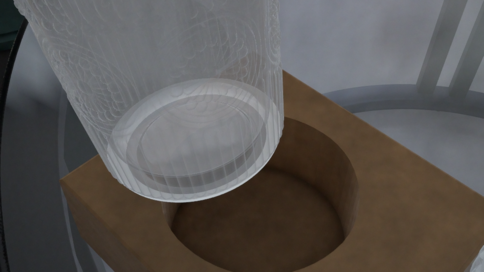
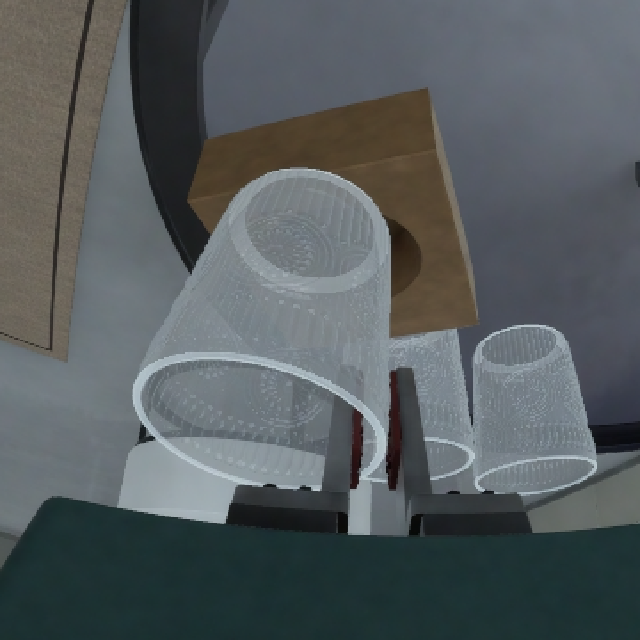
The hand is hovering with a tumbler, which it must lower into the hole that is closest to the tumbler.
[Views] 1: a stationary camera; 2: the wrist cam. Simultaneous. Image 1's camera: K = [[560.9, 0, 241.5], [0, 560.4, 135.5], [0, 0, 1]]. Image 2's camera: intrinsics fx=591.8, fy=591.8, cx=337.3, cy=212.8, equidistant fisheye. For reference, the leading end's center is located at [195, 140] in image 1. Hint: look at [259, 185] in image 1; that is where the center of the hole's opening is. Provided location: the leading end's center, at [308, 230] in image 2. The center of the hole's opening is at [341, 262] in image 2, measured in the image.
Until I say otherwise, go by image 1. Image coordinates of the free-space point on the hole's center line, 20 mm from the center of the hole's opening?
[261, 150]
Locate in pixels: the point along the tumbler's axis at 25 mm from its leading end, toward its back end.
[181, 88]
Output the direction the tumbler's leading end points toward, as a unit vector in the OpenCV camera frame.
[0.14, 0.72, 0.68]
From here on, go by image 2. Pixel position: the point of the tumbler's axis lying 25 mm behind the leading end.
[297, 272]
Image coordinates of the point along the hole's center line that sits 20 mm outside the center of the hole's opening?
[339, 298]
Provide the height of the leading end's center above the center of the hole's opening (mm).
5.0
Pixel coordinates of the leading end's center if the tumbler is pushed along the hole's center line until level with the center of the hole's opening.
[309, 221]
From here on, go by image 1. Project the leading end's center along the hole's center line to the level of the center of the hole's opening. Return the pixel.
[196, 148]
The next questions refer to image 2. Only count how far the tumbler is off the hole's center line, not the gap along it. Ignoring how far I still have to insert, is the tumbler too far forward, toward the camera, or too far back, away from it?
It's too far forward.
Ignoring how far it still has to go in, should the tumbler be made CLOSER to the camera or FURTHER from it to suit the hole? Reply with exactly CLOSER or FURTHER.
FURTHER
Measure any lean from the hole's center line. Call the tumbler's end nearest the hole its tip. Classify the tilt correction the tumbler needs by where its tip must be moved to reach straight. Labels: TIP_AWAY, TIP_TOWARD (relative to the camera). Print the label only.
TIP_TOWARD
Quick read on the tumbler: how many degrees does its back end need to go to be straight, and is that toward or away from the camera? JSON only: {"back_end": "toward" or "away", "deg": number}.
{"back_end": "away", "deg": 8.5}
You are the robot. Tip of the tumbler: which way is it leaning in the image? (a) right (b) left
a
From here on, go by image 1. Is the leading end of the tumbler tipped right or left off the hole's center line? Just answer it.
right
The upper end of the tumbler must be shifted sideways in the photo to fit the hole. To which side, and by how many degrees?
Right, 8.5°
